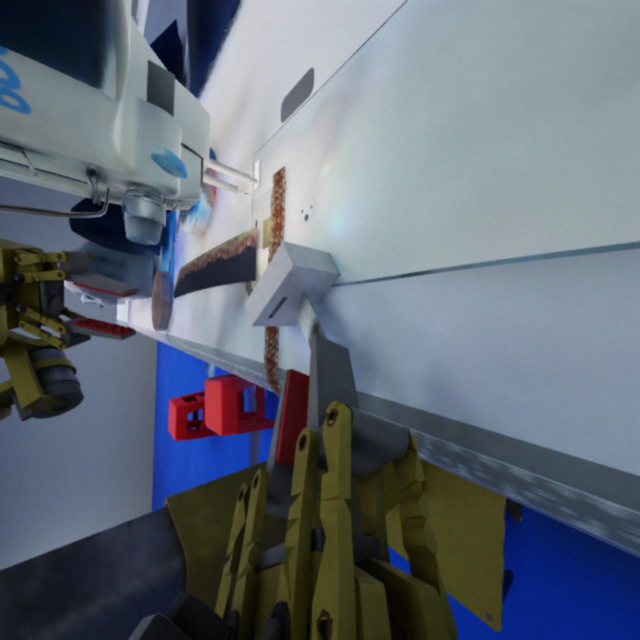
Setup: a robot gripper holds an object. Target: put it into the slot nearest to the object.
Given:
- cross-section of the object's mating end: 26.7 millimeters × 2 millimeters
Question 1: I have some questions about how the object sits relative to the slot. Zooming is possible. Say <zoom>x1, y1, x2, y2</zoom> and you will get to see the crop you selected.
<zoom>250, 260, 350, 360</zoom>
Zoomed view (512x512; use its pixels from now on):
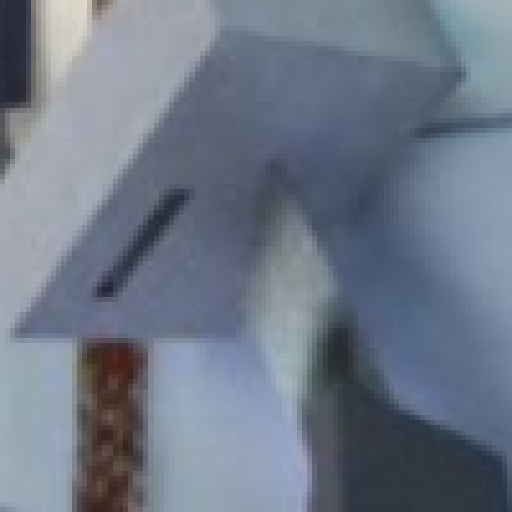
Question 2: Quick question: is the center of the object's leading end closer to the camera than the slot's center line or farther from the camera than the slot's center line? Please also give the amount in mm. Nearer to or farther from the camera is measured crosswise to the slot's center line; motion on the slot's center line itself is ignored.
closer, 1.1 mm
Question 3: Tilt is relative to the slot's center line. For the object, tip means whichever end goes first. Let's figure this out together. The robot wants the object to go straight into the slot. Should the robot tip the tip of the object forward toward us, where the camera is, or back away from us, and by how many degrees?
Forward toward us, 13.8 degrees.
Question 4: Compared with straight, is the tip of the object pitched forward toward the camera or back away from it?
The tip is pitched back away from the camera.
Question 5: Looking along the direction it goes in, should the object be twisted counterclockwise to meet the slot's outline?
No.
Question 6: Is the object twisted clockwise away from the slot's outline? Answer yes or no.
No
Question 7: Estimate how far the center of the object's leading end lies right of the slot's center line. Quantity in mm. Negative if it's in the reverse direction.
17.7
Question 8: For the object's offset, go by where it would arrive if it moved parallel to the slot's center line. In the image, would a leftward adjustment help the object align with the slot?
Yes
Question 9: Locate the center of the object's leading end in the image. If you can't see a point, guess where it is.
(254, 225)
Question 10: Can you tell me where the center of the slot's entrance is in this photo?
(140, 246)
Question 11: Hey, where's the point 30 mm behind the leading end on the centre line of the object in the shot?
(308, 367)
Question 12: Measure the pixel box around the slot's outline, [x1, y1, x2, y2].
[95, 189, 189, 298]
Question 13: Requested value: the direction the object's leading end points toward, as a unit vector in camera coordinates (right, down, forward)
[-0.30, -0.71, 0.64]
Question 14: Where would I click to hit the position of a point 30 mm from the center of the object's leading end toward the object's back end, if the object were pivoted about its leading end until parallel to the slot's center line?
(319, 391)
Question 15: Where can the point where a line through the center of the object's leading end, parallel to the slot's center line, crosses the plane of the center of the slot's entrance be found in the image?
(246, 205)
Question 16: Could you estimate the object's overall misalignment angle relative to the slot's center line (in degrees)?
13.9°
